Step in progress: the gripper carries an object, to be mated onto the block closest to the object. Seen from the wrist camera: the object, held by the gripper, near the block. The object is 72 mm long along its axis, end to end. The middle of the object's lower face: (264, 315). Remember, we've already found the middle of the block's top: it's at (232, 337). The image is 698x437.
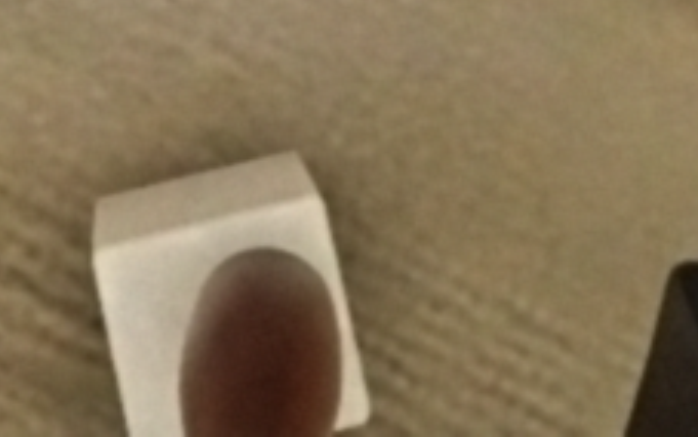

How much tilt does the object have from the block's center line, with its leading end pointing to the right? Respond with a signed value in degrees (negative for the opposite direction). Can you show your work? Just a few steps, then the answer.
Leading end at (264, 315)
30 mm back along its center line: (264, 418)
If it were straight, that would be at (290, 402)
The difference has a component of 28.8 px to the left
At about 9.53 px/mm, that's 28.8 / 9.53 = 3.0 mm
Its rear end leans asin(3.0 / 30) = 6° that way, so its leading end points to the right
Answer: +6

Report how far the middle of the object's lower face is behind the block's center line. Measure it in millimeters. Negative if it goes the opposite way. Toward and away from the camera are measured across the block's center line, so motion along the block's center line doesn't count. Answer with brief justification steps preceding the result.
Leading end at (264, 315), block at (232, 337)
Gap along the axis ≈ 3.0 mm
Pushed straight on, it lands at (262, 307)
Its miss has a component of 20.0 px toward the viewer
Scale that way ≈ 8.12 px/mm
Offset = 20.0 / 8.12 = 2.5 mm
Answer: -2.5
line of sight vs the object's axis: 20 deg
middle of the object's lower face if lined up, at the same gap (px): (233, 345)
